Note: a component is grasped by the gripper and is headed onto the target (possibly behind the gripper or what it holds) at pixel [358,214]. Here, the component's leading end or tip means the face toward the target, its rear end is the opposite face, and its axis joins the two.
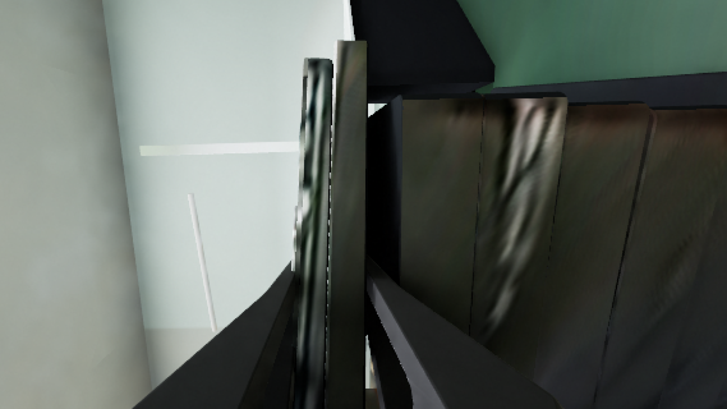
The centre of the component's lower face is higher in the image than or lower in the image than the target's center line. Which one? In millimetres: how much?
lower, 1.9 mm
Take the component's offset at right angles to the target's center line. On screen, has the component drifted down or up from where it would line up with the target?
Down
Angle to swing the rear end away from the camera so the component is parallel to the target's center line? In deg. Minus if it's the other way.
1.2
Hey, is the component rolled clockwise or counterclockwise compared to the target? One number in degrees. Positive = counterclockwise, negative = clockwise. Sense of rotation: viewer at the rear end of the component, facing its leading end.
14.6
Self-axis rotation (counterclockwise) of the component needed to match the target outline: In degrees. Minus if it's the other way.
-14.6
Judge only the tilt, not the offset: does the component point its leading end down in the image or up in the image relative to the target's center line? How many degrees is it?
down, 3.0°
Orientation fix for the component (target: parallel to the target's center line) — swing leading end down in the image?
no
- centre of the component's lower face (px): (344, 217)
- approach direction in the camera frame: [1.00, -0.03, -0.01]
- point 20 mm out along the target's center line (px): (336, 215)
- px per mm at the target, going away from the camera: 0.1
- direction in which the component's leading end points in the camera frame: [1.00, 0.03, 0.00]
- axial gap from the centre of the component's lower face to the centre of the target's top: 13.0 mm
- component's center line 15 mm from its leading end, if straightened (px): (327, 217)
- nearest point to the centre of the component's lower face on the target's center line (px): (343, 214)
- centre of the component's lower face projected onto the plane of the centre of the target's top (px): (358, 216)
